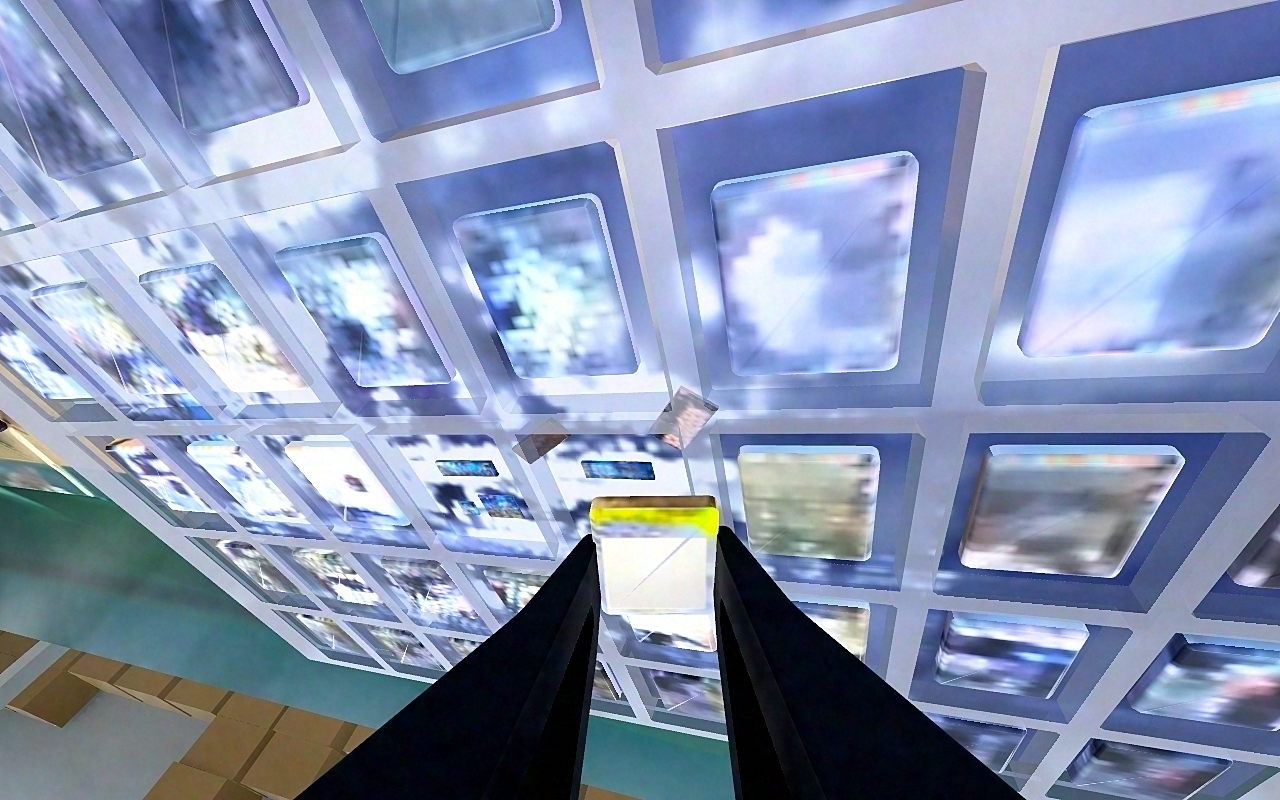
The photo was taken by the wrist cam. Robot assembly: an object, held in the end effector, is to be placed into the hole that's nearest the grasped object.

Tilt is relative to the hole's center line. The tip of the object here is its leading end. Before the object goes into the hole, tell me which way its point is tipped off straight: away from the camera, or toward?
Away
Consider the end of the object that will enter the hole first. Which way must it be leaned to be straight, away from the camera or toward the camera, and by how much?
Toward the camera, 11.6°
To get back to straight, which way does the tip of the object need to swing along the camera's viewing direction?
Toward the camera
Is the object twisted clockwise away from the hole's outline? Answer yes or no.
Yes
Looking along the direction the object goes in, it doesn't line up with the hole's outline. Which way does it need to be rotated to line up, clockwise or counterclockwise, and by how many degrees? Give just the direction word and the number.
counterclockwise 8.3
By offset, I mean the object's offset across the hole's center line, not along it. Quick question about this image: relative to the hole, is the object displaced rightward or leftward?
It's displaced rightward.
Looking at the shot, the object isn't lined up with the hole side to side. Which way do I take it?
Left
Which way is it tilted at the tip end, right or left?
left
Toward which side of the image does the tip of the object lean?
Left
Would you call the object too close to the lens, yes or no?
No
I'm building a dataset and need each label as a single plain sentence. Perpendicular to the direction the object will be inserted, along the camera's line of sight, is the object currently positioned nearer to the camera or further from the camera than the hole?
It is positioned further from the camera.
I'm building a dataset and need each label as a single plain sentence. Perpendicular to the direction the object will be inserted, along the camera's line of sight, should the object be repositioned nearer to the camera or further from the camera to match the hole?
It should be repositioned nearer to the camera.
